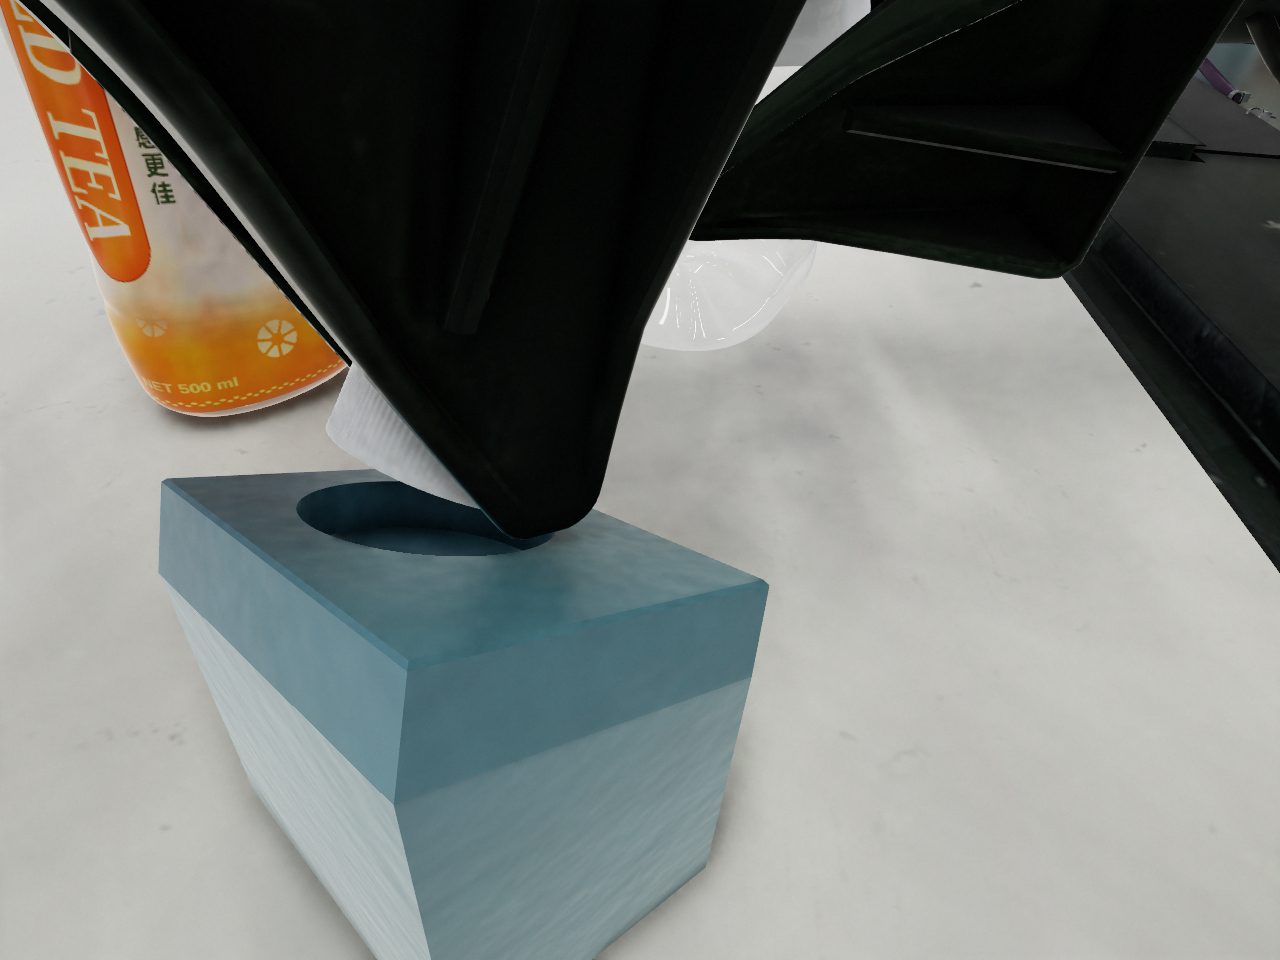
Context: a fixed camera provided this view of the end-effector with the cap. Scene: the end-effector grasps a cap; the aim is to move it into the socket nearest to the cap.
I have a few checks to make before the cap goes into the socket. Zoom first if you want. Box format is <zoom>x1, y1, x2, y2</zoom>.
<zoom>140, 200, 650, 710</zoom>
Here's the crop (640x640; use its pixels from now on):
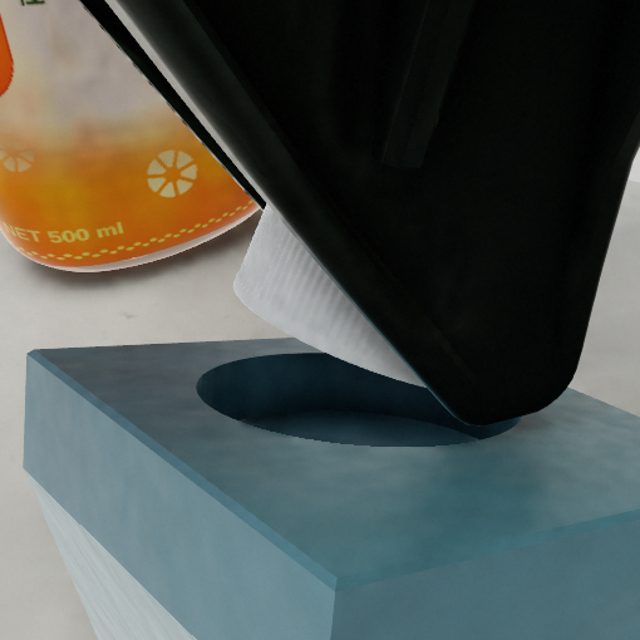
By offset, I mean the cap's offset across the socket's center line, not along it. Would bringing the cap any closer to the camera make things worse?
No
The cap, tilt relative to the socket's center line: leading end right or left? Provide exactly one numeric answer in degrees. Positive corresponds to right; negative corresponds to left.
-16
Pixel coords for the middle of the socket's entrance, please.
[365, 394]
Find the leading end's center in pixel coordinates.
[370, 334]
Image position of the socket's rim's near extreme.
[360, 445]
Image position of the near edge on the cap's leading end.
[366, 370]
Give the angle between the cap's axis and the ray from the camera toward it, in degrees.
77°
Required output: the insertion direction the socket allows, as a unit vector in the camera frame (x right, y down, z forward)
[-0.15, 0.97, 0.21]
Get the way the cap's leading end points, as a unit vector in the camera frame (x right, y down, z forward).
[-0.41, 0.90, 0.14]
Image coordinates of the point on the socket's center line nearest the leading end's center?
[371, 336]
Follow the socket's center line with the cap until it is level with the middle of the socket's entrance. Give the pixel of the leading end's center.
[364, 391]
